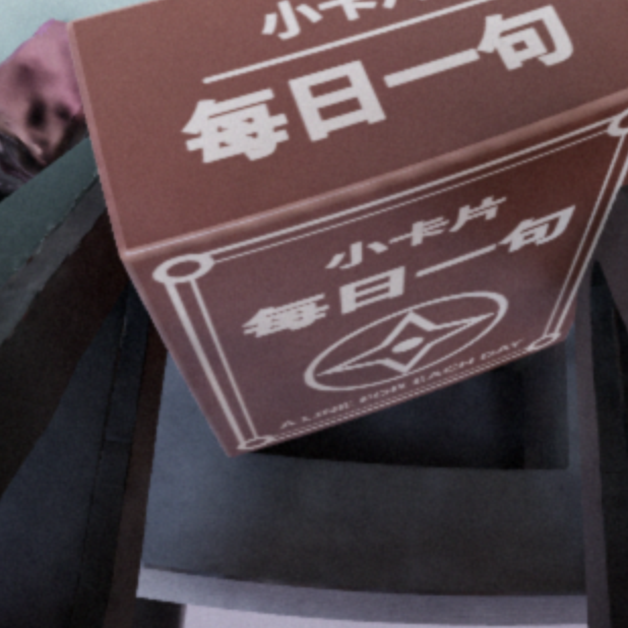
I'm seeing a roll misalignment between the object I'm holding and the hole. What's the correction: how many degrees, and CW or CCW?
24° CW
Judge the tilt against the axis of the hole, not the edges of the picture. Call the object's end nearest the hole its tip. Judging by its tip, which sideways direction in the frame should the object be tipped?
Left
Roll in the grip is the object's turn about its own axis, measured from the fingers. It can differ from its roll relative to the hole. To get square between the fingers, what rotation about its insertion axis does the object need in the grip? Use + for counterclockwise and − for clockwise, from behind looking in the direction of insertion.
-23°
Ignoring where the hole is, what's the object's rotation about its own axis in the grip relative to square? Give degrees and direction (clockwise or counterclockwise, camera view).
23° counterclockwise
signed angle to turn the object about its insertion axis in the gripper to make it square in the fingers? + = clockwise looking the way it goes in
+23°
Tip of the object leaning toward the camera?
No
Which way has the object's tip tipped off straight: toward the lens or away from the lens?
Away from the lens, by 2°.
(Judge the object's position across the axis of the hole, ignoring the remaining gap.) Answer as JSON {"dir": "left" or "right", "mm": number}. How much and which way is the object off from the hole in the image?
{"dir": "left", "mm": 5}
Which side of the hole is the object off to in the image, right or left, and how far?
Left, 5 mm
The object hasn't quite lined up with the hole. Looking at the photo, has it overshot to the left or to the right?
It has overshot to the left.
